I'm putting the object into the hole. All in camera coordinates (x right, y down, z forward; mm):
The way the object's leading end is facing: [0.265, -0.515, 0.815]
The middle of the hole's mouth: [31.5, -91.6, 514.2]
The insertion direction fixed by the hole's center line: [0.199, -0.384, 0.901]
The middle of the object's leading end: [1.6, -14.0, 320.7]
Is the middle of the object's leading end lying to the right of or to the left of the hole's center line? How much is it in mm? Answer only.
right, 12.2 mm

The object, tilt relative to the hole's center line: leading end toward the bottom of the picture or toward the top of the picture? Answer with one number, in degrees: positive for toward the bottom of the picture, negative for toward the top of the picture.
-8.9

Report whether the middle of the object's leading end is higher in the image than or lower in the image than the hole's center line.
higher
